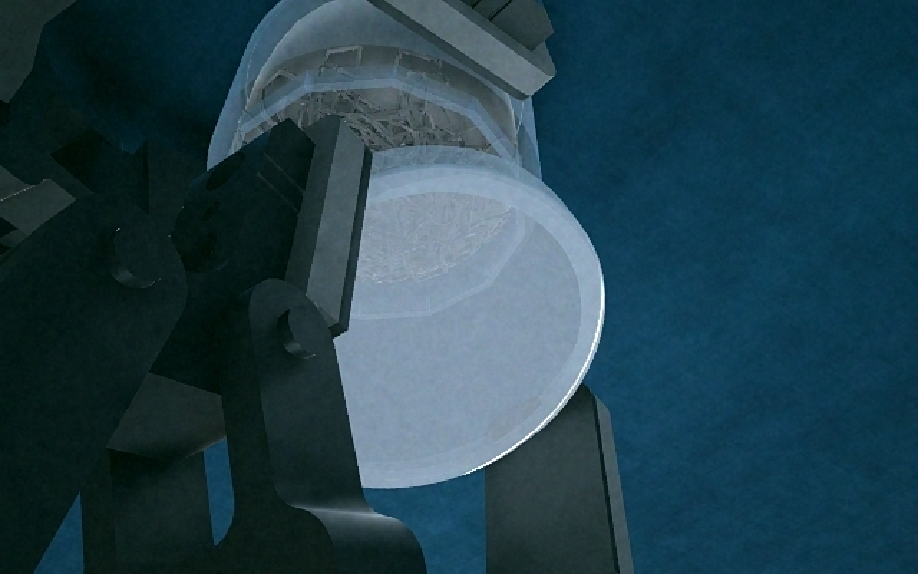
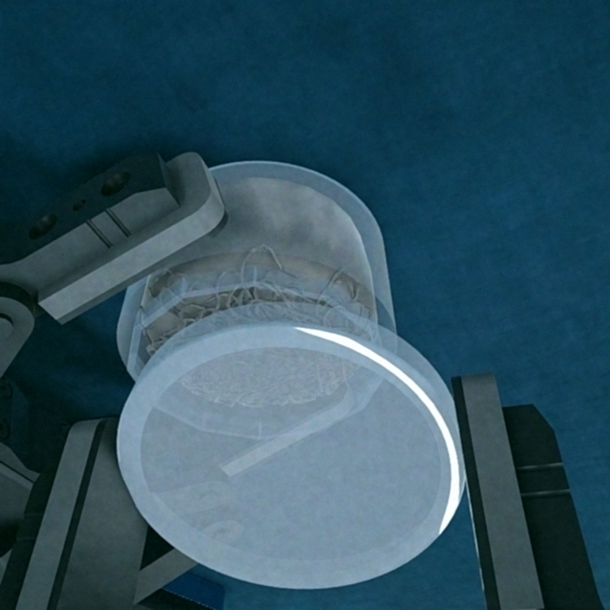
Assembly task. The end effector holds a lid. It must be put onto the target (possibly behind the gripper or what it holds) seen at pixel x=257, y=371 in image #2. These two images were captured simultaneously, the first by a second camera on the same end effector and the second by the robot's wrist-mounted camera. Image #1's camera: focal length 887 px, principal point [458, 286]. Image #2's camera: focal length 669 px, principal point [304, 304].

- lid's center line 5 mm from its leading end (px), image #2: [289, 466]
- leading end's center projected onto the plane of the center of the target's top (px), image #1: [419, 235]
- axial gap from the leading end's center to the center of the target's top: 20.8 mm
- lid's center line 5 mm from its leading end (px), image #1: [421, 337]

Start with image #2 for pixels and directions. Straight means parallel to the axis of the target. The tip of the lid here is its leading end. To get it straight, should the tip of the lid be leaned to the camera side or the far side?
Lean it 18° to the camera side.

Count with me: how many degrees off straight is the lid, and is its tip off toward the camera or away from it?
18 degrees, away from the camera.
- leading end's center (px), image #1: [414, 320]
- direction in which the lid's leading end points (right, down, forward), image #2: [0.08, -0.49, 0.87]

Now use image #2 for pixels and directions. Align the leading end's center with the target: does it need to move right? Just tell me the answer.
no

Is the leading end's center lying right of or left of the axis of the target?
right
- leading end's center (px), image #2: [292, 446]
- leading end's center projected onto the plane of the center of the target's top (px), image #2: [293, 355]
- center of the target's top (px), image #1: [374, 213]

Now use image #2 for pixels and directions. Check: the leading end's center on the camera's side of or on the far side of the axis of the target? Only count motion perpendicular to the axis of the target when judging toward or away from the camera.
camera's side

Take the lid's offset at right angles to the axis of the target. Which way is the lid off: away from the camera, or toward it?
toward
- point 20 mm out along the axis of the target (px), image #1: [365, 294]

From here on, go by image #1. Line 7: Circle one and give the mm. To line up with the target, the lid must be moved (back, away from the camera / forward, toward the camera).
Forward, toward the camera, 4.1 mm

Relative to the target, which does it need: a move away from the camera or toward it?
toward

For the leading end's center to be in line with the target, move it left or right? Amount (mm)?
left, 8.2 mm

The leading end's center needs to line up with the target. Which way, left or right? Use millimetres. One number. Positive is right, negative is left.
-8.2
